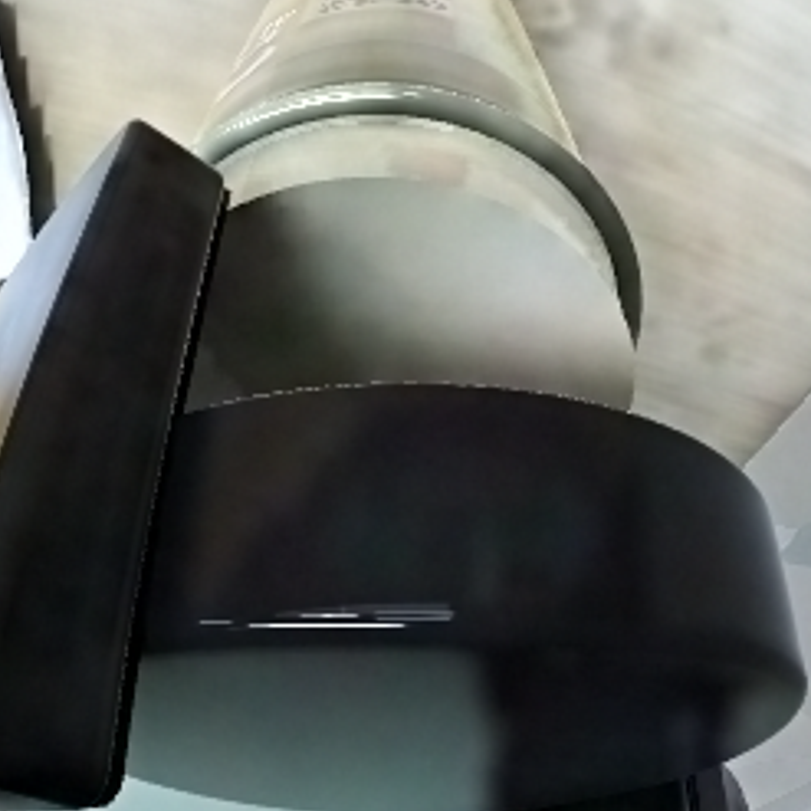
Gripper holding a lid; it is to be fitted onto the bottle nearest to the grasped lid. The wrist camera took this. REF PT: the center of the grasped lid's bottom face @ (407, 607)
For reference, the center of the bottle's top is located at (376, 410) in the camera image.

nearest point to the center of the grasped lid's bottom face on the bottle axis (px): (368, 610)
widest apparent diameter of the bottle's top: 516 px
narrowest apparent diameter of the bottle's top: 382 px

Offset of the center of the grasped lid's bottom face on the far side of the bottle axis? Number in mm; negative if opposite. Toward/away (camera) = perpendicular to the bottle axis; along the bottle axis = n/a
-0.6

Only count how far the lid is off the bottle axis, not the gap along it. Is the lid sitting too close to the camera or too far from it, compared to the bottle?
Too close
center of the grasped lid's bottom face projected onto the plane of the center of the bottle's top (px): (407, 405)
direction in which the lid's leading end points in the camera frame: [0.01, -0.76, 0.65]

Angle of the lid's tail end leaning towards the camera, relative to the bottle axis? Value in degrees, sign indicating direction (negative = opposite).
-8

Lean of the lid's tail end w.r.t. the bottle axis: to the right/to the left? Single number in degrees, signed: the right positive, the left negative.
0

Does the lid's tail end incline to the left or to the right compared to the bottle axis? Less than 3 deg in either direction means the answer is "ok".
ok

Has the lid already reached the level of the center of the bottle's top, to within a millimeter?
no
